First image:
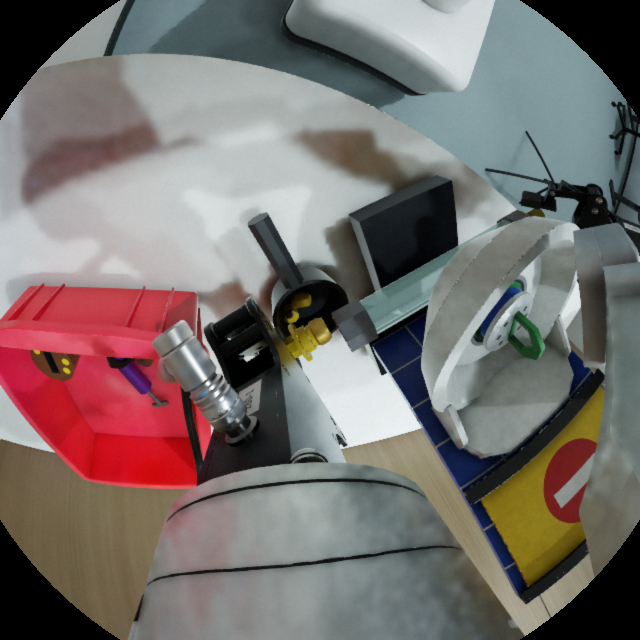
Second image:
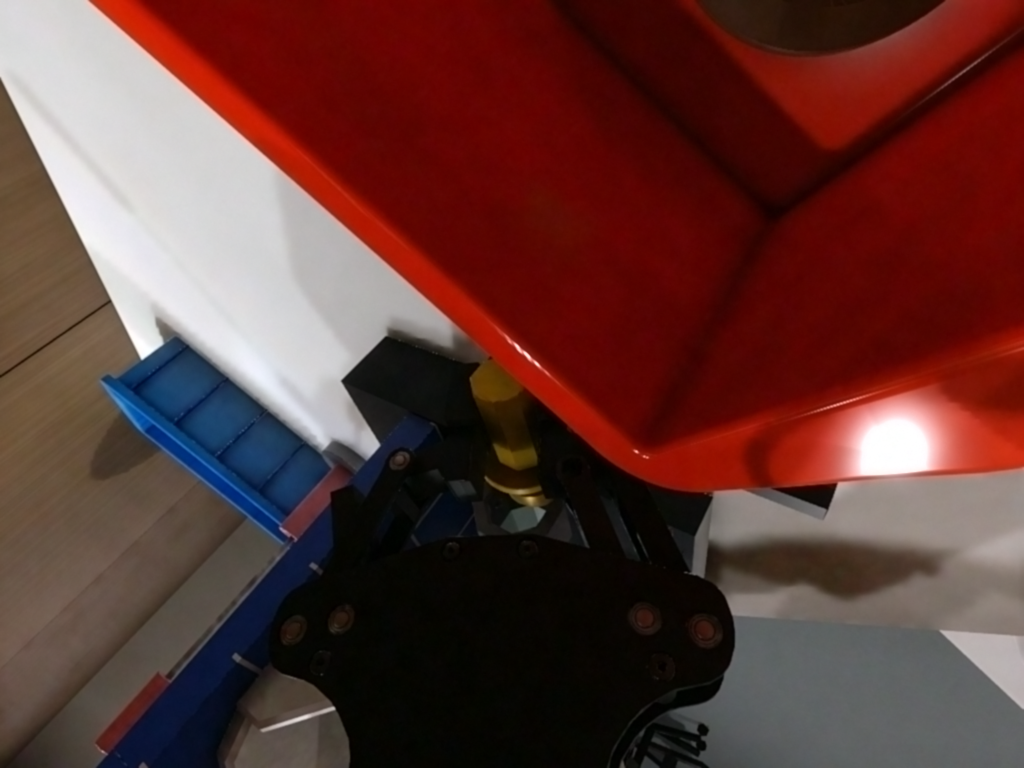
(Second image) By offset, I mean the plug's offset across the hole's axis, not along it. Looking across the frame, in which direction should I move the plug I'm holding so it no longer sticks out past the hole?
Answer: To the left.
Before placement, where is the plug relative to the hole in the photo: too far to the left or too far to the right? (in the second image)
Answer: It's too far to the right.
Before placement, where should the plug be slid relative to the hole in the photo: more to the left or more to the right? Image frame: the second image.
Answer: It should be slid more to the left.
